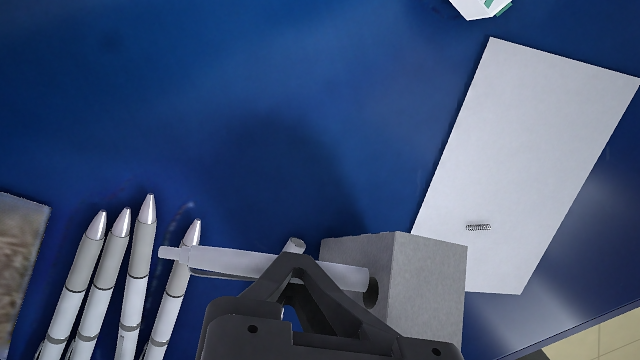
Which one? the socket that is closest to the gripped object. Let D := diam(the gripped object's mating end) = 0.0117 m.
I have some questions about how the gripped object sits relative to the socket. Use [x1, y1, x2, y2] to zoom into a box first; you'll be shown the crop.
[310, 240, 410, 340]
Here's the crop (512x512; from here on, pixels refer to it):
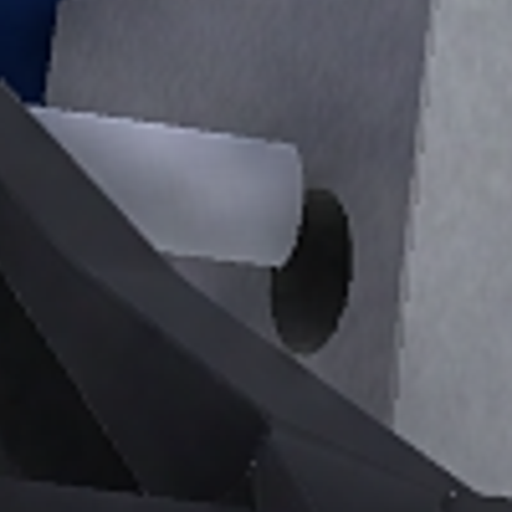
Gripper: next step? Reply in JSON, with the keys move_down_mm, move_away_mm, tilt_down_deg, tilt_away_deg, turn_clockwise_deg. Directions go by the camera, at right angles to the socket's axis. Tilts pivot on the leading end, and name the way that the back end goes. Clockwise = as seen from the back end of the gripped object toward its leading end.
{"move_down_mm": 5.5, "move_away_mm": -3.1, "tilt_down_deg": -2, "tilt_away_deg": -10, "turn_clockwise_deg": 0}
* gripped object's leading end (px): (282, 205)
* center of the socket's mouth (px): (309, 270)
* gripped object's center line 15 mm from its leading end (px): (130, 184)
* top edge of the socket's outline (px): (320, 186)
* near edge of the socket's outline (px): (351, 278)
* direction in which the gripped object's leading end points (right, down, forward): [0.97, 0.17, 0.19]
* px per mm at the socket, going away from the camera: 5.3
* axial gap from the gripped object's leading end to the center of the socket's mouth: 1.9 mm
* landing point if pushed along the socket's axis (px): (300, 208)
